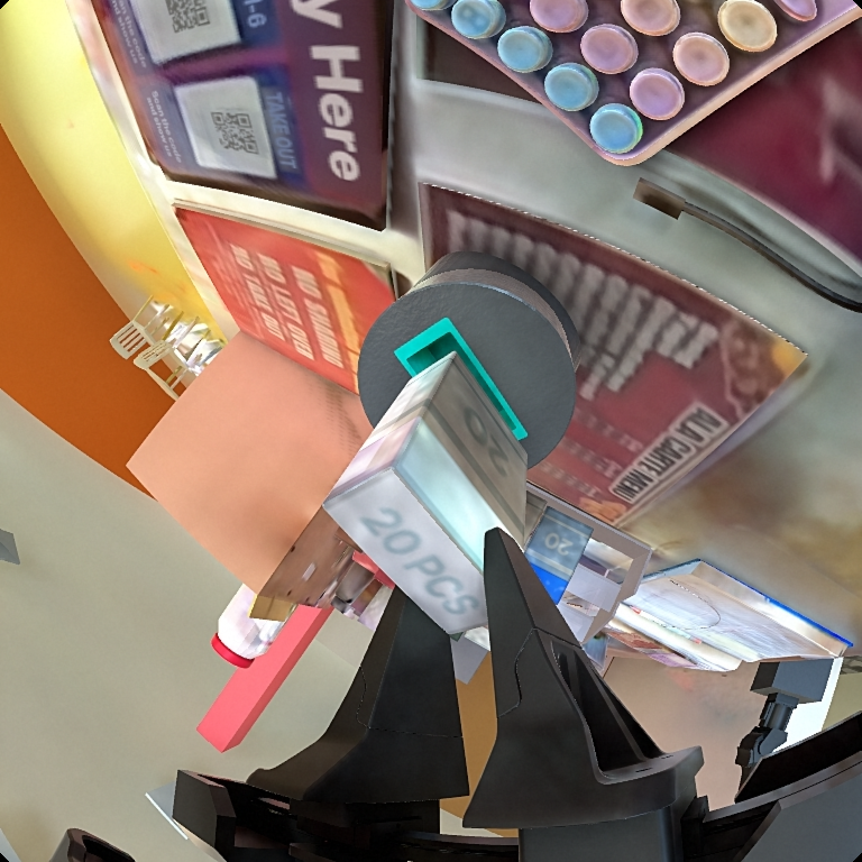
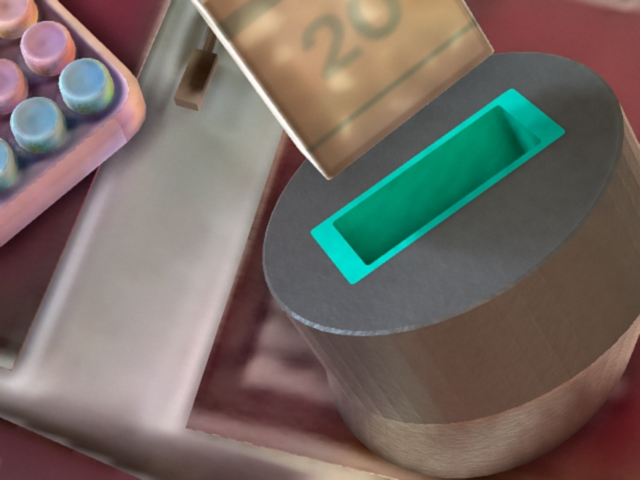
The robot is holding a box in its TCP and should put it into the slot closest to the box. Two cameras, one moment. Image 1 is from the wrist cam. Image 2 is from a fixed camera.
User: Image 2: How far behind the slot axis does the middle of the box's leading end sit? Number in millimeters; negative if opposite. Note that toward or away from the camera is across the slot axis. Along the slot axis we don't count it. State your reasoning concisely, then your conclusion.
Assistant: Image 2: leading end at (394, 101), slot at (434, 183)
Image 1: leading end at (469, 418), slot at (462, 394)
Let g be the gap along the axis, d the offset away from image 2's camera, and s the offset to the right in image 2
s ≈ 2.0 mm
In image 2 it looks 23.9 mm out along the axis: 0.81 g + 0.58 d = 23.9
In image 1 it looks 8.3 mm out along the axis: 0.46 g - 0.62 d + 0.63 s = 8.3
Solving: g = 24.6 mm, d = 6.9 mm
=> 6.9
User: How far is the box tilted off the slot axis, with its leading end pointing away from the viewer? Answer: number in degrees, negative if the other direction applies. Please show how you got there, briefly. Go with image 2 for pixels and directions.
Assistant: Leading end at (394, 101)
30 mm back along its center line: (337, 15)
If it were straight, that would be at (343, 14)
The difference has a component of 2.5 px away from the viewer
At about 1.89 px/mm, that's 2.5 / 1.89 = 1.3 mm
Its rear end leans asin(1.3 / 30) = 2° that way, so its leading end points toward the viewer
=> -2
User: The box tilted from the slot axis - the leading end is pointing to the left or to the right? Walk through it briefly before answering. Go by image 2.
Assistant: Leading end at (394, 101)
30 mm back along its center line: (337, 15)
If it were straight, that would be at (343, 14)
The difference has a component of 5.6 px to the left
At about 3.96 px/mm, that's 5.6 / 3.96 = 1.4 mm
Its rear end leans asin(1.4 / 30) = 3° that way, so its leading end points to the right
=> right
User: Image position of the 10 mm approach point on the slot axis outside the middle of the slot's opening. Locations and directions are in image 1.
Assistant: (458, 403)
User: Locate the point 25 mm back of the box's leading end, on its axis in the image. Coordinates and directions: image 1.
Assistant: (461, 447)
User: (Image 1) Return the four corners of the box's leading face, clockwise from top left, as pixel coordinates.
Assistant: (408, 380), (455, 349), (528, 454), (482, 477)
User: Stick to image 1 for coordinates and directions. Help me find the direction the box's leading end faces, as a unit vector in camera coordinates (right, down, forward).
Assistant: [0.21, -0.46, 0.86]
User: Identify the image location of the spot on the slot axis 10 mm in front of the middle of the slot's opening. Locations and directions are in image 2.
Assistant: (418, 156)
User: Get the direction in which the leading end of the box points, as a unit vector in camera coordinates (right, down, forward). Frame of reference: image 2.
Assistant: [0.51, 0.68, 0.53]
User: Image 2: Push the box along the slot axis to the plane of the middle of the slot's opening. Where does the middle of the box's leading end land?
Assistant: (433, 166)
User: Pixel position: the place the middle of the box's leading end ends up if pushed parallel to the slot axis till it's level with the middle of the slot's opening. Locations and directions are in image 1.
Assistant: (477, 392)
